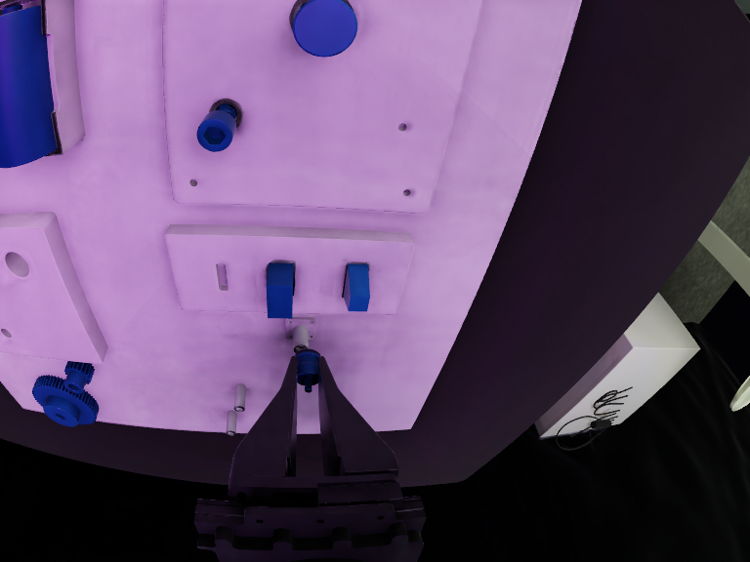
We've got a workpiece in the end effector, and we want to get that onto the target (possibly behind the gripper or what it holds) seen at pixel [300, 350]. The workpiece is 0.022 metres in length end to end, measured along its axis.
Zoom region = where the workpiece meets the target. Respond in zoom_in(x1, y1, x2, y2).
zoom_in(240, 310, 350, 420)
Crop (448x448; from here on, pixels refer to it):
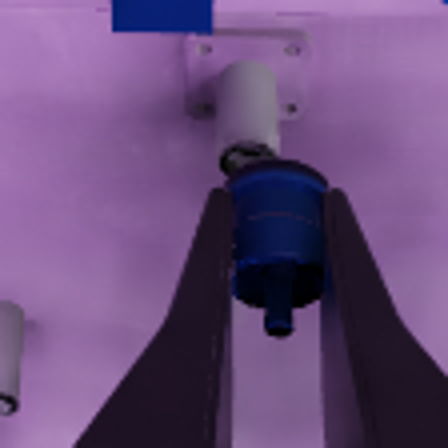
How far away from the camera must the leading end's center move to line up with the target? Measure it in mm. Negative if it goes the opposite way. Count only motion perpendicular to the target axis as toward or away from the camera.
+5
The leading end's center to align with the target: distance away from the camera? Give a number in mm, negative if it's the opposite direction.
+5
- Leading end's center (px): (276,189)
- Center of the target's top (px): (248,164)
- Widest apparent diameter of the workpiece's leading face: 109 px
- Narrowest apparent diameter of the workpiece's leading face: 66 px
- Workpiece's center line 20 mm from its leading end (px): (278,319)
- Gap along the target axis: 8 mm
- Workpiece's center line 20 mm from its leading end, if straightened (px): (281,319)
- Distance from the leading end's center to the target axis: 6 mm
